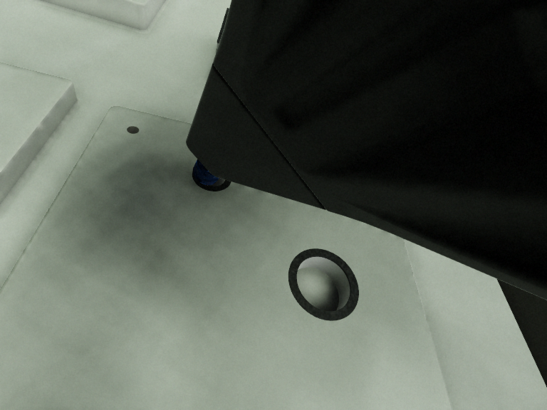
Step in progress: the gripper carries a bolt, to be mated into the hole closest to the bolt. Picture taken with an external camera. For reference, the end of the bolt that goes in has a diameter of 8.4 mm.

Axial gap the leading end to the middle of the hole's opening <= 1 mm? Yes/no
No

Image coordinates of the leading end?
(205, 173)

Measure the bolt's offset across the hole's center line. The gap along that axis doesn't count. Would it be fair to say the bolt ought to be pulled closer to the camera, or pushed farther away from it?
pushed

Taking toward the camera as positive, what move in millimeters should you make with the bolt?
-5.2 mm

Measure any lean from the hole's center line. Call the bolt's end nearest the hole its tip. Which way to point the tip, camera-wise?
Toward the camera.

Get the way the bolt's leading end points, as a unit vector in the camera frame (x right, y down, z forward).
[-0.45, 0.40, 0.80]

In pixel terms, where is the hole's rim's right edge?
(225, 178)

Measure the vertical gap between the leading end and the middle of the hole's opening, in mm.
6.1 mm

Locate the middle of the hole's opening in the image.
(212, 176)

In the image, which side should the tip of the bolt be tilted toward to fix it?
Right

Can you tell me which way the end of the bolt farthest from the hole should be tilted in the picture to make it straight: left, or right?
Left

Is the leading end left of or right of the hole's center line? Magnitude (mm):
Left, 2.1 mm

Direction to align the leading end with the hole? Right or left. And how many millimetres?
Right, 2.1 mm

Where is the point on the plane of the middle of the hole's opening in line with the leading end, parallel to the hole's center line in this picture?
(203, 186)

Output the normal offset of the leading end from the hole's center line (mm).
5.6 mm
